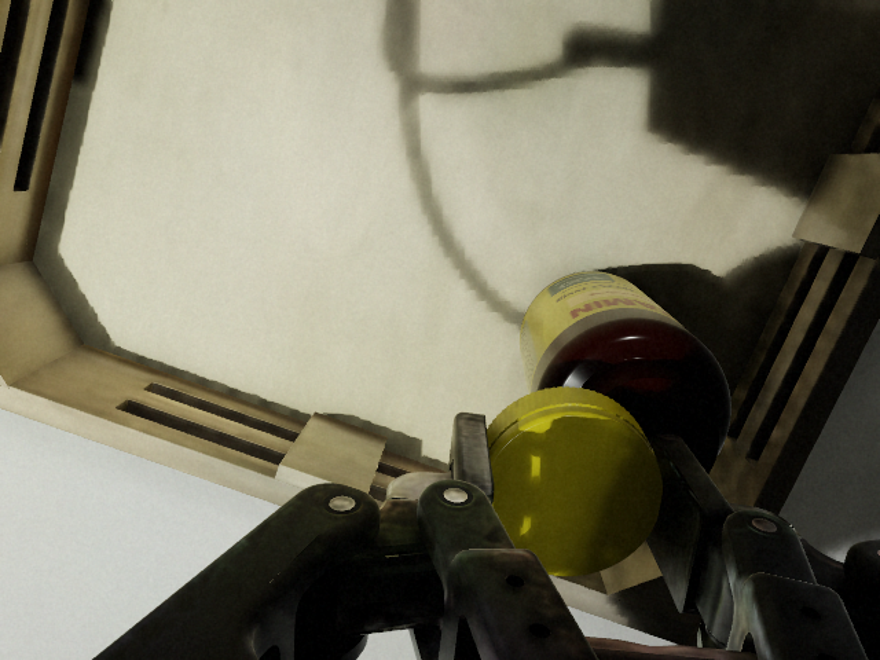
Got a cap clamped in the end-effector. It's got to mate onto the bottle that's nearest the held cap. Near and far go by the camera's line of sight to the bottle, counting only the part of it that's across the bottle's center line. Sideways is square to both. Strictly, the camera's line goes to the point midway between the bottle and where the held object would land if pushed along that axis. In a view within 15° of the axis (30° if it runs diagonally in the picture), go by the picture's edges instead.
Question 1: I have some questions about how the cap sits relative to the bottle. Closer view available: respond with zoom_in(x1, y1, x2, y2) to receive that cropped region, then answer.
zoom_in(380, 200, 840, 660)
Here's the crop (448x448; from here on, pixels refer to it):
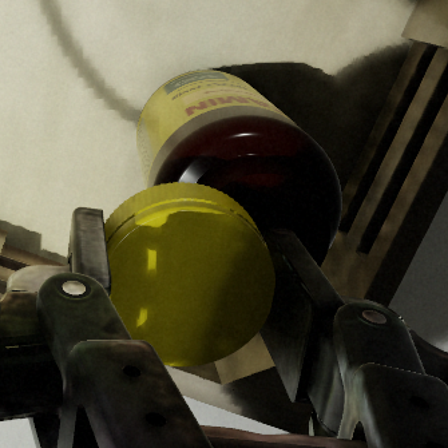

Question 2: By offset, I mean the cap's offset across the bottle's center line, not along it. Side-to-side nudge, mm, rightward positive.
20.7 mm

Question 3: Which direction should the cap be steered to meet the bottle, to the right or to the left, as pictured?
It should be steered to the right.

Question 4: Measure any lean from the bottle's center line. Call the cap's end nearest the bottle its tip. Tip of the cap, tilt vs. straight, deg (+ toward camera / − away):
4°

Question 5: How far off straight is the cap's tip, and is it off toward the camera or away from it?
4°, toward the camera
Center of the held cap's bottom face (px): (177, 260)
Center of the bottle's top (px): (262, 237)
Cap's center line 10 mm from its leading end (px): (183, 281)
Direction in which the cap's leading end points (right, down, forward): [0.02, -0.28, 0.96]
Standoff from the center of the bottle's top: 4.7 mm
